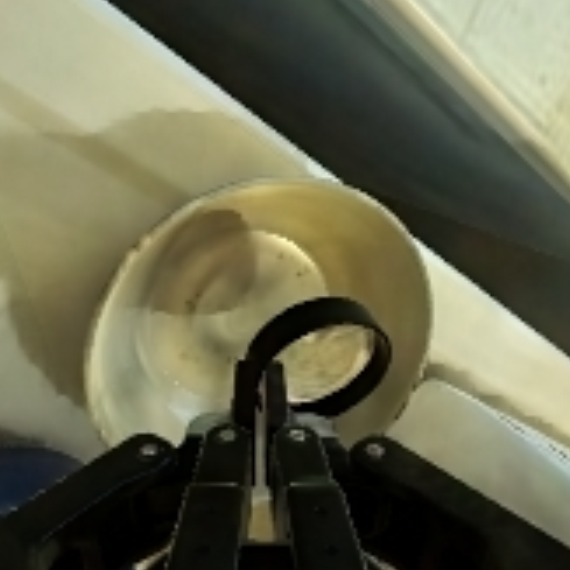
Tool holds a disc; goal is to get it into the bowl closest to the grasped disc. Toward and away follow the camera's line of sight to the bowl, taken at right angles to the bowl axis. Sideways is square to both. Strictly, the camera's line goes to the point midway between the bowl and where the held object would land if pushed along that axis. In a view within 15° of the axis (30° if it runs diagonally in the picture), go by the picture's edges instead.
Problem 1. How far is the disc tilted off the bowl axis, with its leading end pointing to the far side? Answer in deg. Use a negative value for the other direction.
-14.3
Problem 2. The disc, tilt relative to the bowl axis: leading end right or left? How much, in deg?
10.2° right
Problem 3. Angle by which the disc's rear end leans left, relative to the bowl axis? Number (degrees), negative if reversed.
10.2
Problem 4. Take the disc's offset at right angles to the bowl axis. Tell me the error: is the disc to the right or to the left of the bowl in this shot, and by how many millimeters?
To the right, 13 millimeters
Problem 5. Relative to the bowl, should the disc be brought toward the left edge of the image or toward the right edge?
It should be brought toward the left edge.
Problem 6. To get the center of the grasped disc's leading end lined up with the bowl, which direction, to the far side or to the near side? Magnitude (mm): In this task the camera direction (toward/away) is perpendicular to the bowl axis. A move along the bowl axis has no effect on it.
7 mm to the far side
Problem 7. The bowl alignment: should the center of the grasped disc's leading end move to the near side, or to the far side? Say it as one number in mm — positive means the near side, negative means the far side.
-7
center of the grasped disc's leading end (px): (310, 351)
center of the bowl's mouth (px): (276, 365)
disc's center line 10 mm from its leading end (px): (321, 371)
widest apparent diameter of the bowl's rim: 357 px
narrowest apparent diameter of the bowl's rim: 297 px
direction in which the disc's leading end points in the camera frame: [-0.30, -0.68, 0.67]
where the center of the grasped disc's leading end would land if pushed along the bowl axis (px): (293, 332)
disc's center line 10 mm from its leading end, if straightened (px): (322, 364)
